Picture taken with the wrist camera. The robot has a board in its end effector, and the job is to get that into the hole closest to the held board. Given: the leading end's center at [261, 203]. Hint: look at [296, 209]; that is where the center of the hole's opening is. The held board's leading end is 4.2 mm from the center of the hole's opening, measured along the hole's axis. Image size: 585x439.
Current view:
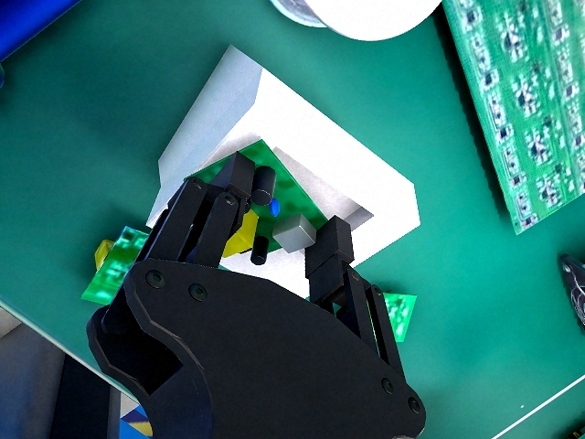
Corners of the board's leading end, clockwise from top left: [183, 178], [262, 138], [333, 226], [259, 254]
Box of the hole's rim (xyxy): [217, 146, 375, 259]
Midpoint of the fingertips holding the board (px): [281, 207]
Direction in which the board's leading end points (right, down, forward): [0.09, -0.71, 0.70]
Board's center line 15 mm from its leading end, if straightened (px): [256, 232]
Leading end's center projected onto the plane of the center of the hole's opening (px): [262, 195]
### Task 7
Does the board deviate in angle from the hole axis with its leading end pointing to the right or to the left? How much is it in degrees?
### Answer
Right, 1°
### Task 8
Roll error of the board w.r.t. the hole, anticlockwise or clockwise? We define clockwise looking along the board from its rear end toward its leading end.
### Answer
Clockwise
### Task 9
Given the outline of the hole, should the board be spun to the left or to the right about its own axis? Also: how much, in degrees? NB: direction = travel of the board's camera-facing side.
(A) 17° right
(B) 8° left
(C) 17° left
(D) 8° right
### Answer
C
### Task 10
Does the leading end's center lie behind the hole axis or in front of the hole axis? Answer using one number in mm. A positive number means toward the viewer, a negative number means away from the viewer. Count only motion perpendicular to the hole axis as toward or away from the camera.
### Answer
5.0
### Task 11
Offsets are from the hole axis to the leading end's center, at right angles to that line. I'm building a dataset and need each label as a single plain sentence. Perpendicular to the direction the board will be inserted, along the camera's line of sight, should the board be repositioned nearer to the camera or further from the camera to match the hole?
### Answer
It should be repositioned further from the camera.
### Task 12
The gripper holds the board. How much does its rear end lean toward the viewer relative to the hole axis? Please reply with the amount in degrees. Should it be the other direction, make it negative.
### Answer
0
